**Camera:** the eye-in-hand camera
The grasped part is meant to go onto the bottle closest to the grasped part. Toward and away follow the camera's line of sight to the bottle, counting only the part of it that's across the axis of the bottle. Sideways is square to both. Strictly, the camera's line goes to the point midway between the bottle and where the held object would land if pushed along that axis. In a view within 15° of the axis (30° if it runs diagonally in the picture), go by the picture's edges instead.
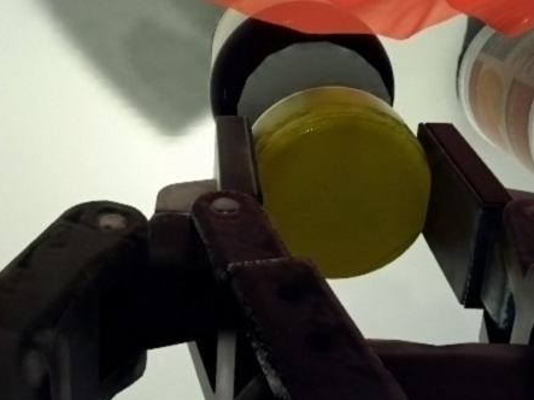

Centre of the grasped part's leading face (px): [326, 167]
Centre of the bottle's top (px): [314, 117]
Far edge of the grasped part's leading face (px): [360, 234]
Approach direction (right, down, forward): [0.05, -0.17, 0.98]
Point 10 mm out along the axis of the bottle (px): [319, 128]
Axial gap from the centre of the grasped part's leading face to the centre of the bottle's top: 8 mm
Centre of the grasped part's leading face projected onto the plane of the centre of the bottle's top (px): [321, 156]
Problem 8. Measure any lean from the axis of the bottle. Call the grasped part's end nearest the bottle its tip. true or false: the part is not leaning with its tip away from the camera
true
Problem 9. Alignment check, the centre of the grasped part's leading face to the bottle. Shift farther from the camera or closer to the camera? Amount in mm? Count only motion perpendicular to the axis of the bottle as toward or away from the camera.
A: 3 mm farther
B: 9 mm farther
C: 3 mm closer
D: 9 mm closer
D
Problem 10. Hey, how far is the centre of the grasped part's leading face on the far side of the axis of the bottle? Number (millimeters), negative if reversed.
9
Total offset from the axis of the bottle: 10 mm
